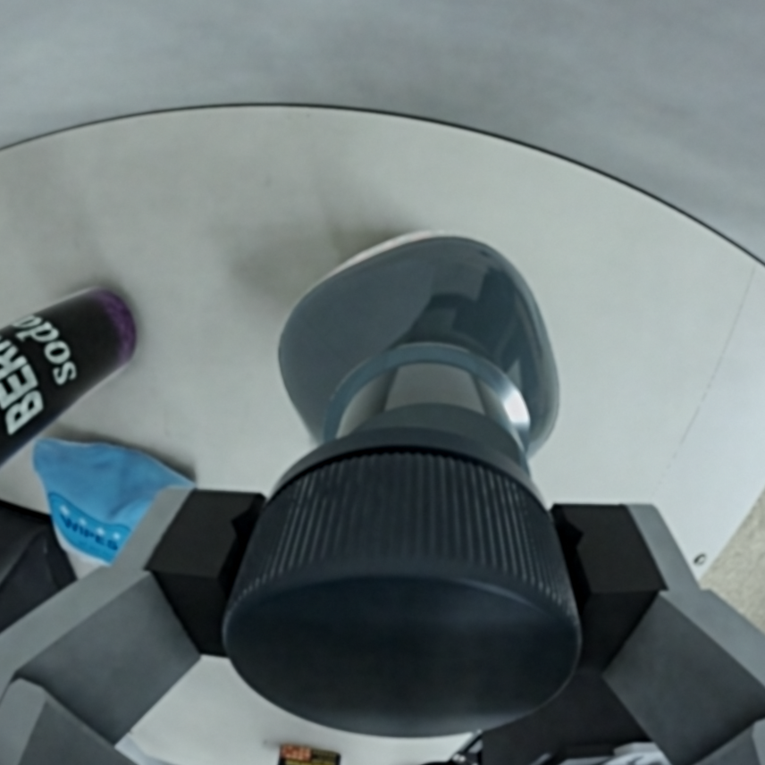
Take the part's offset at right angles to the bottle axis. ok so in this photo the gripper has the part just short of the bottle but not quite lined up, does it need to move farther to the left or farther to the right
farther to the right

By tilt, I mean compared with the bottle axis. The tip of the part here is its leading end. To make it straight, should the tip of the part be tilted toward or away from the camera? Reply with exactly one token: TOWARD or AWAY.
AWAY

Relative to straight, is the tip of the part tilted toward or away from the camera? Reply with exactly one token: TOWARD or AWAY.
TOWARD

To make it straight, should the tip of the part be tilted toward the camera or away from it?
The tip should be tilted 2° away from the camera.
